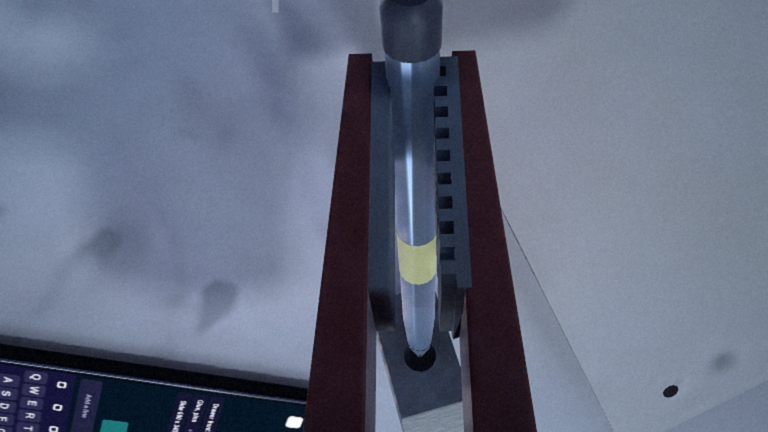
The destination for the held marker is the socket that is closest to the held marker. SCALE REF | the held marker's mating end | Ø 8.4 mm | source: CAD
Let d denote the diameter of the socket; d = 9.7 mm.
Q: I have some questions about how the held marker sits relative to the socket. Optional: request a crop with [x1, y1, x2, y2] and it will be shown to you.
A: [380, 310, 480, 410]
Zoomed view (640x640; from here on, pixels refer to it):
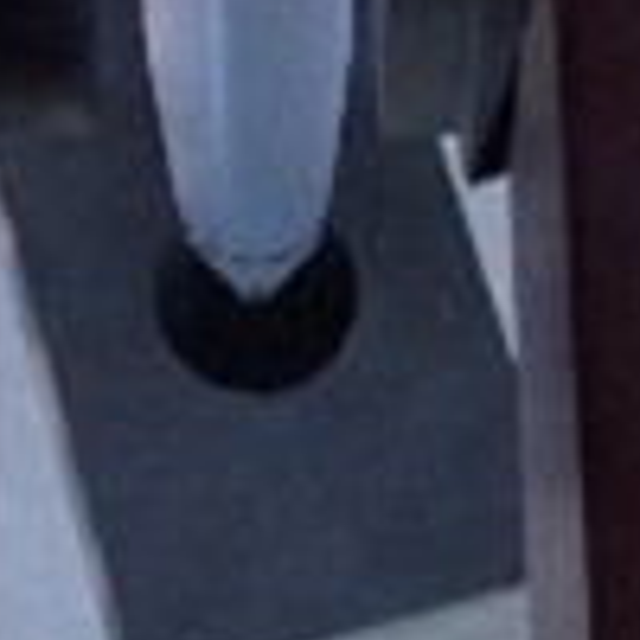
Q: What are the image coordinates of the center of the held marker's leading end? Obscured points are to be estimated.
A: (255, 278)
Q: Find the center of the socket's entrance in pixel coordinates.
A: (255, 292)
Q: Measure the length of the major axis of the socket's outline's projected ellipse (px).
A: 208
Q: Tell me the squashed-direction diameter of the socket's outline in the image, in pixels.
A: 198
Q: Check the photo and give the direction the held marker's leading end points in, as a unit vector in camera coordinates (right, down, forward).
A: [0.05, 0.56, 0.82]
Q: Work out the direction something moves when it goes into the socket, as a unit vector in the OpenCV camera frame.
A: [0.07, 0.48, 0.87]
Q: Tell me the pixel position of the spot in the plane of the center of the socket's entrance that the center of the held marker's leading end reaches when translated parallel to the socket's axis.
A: (256, 294)
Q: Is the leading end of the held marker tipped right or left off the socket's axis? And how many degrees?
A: 1° left
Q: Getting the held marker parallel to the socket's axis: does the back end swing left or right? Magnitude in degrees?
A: 1° left
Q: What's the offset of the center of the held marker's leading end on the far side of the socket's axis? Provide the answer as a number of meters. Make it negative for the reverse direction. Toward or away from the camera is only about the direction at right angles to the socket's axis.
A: 0.000
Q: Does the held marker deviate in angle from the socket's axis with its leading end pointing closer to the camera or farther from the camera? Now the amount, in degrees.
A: 6° closer
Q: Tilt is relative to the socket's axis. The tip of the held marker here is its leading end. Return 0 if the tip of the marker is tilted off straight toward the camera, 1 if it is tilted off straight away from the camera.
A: 0
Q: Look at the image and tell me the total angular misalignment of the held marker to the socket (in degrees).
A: 6
